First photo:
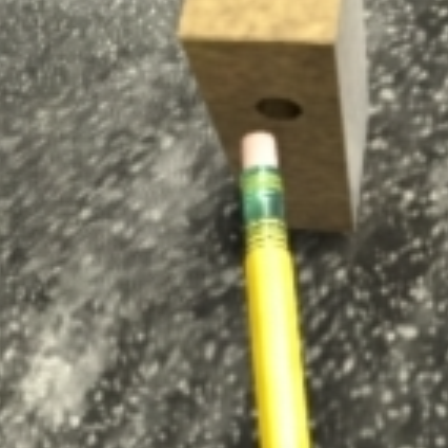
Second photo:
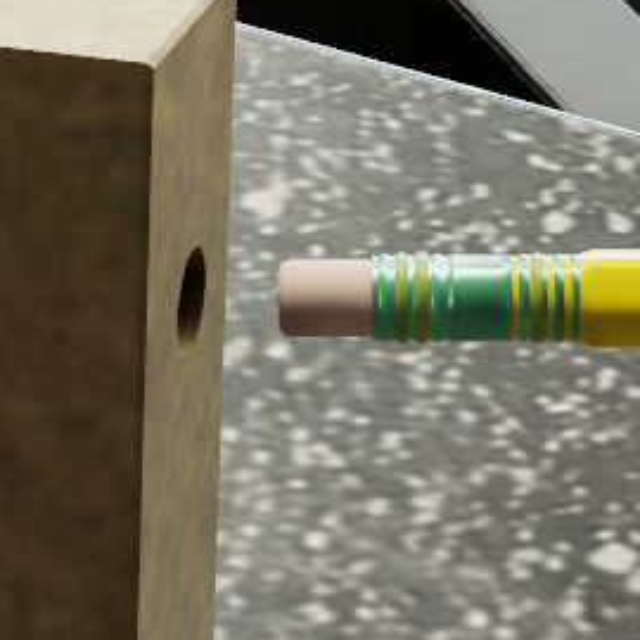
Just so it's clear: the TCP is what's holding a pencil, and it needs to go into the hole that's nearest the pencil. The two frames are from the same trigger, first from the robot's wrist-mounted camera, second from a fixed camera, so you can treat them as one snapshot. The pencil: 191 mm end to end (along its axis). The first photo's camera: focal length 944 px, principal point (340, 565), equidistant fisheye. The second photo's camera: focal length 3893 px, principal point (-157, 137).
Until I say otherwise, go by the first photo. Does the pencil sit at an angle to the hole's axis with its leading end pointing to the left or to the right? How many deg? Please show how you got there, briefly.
Leading end at (257, 139)
50 mm back along its center line: (280, 397)
If it were straight, that would be at (221, 402)
The difference has a component of 57.0 px to the right
At about 5.84 px/mm, that's 57.0 / 5.84 = 9.8 mm
Its back end leans asin(9.8 / 50) = 11° that way, so its leading end points to the left
So: Left, 11°
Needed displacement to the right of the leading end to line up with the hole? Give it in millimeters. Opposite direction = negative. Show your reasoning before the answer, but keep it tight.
Leading end at (257, 139), hole at (278, 109)
Gap along the axis ≈ 7.9 mm
Pushed straight in, it lands at (263, 102)
Its miss has a component of 16.1 px to the left
Scale that way ≈ 5.32 px/mm
Offset = 16.1 / 5.32 = 3.0 mm
So: 3.0
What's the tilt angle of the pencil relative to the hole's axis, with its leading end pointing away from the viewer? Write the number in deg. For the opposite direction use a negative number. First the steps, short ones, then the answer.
If it were straight, the pencil would be seen about 65° from end-on
It's seen about 60° from end-on
Its back end leans 65 - 60 = 5° toward the viewer, so its leading end points away from the viewer
So: 5
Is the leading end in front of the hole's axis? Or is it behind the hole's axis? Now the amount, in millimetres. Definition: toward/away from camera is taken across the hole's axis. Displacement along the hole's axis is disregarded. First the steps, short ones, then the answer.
The first photo: leading end at (257, 139), hole at (278, 109)
The second photo: leading end at (278, 298), hole at (191, 301)
Let g be the gap along the axis, d the offset away from the first photo's camera, and s the offset to the right in the first photo
s ≈ -3.0 mm
In the first photo it looks 6.2 mm out along the axis: 0.89 g + 0.46 d = 6.2
In the second photo it looks -1.1 mm across the axis (down is positive): 0.98 d - 0.21 s = -1.1
Solving: g = 7.9 mm, d = -1.8 mm
So: In front, 1.8 mm
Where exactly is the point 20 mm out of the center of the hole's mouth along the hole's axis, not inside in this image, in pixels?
(265, 204)
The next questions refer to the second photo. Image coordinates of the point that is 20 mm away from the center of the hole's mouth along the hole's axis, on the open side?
(432, 332)
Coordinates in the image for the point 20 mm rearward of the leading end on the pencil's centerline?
(530, 298)
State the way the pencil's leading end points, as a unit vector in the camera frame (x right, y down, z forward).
[-0.99, 0.01, 0.14]
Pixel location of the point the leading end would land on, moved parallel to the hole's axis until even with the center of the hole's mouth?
(184, 286)
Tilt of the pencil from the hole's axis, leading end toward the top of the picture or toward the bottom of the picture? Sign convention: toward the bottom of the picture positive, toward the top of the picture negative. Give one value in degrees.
7
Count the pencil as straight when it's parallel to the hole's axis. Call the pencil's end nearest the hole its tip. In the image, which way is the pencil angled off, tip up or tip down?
Tip down
